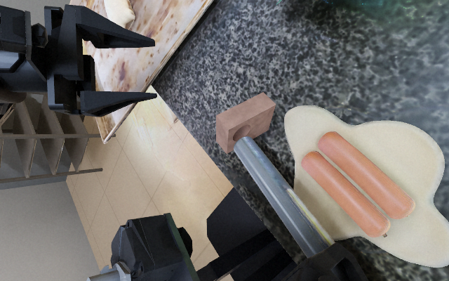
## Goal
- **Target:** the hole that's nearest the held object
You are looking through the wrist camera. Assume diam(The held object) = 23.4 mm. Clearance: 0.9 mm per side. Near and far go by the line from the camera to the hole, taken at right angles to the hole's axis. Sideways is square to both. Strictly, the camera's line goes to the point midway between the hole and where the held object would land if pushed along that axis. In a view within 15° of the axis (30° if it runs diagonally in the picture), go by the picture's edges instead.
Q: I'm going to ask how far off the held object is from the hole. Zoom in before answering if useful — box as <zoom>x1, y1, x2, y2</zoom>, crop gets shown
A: <zoom>200, 70, 330, 200</zoom>
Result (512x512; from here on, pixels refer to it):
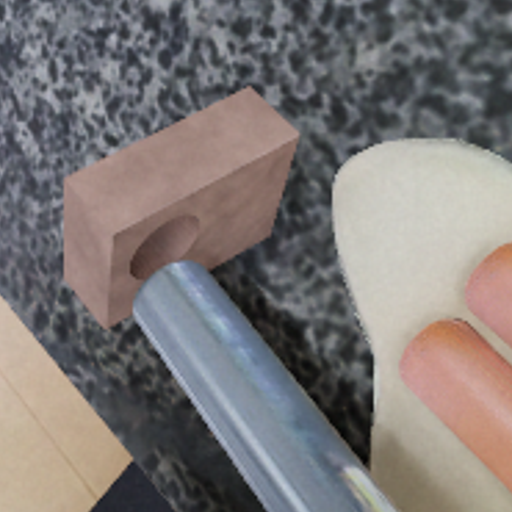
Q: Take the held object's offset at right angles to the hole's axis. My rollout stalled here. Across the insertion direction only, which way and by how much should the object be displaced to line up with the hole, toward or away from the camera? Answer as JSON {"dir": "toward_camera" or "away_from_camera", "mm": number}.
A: {"dir": "away_from_camera", "mm": 13}
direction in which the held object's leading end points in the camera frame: [-0.43, -0.63, 0.65]
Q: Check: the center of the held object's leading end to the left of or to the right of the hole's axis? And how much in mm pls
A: 7 mm left
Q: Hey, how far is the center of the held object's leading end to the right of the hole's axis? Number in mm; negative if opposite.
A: -7
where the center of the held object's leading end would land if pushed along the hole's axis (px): x=131, y=248
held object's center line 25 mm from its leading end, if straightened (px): x=228, y=360
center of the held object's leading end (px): x=170, y=293
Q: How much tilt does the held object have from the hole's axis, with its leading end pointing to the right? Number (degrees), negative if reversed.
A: 3
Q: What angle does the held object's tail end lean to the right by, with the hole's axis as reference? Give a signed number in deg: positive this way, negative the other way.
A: -3
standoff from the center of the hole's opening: 18 mm
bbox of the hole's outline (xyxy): [129, 214, 199, 278]
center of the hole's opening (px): x=165, y=247
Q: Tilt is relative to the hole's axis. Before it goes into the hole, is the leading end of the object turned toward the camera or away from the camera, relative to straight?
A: away
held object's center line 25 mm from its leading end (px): x=217, y=356
